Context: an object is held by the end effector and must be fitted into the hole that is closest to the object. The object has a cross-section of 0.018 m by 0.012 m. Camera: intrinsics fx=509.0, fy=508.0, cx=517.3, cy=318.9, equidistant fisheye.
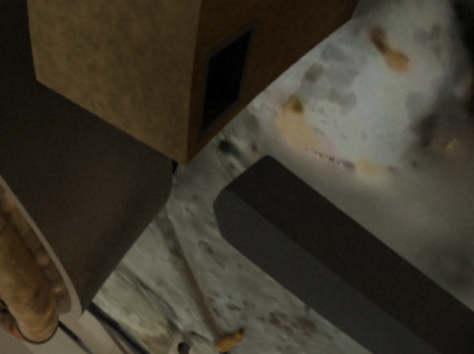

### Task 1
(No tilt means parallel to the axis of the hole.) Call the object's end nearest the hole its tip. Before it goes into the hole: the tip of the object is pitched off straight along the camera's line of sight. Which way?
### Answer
Away from the lens

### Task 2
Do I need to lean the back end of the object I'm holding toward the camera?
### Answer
No.

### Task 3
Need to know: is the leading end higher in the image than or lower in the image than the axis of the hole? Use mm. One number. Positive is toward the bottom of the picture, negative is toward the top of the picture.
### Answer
18.1

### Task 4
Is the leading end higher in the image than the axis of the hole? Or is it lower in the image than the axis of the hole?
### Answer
lower

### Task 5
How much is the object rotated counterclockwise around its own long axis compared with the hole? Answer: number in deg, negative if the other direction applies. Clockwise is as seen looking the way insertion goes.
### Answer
1

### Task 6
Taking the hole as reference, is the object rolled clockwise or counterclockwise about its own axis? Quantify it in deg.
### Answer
counterclockwise, 1°

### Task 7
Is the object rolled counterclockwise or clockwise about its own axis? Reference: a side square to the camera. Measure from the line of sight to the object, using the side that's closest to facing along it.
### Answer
clockwise

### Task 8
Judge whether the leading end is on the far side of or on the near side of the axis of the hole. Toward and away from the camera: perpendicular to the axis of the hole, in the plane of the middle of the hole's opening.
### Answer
far side
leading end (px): (232, 188)
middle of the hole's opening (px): (225, 80)
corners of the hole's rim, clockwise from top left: (209, 58), (252, 28), (237, 98), (201, 132)
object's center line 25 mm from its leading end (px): (321, 258)

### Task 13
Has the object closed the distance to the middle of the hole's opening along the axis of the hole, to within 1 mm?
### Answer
no
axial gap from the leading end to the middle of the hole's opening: 10.6 mm
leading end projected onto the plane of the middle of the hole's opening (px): (193, 166)
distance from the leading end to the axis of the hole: 19.8 mm
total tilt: 10°
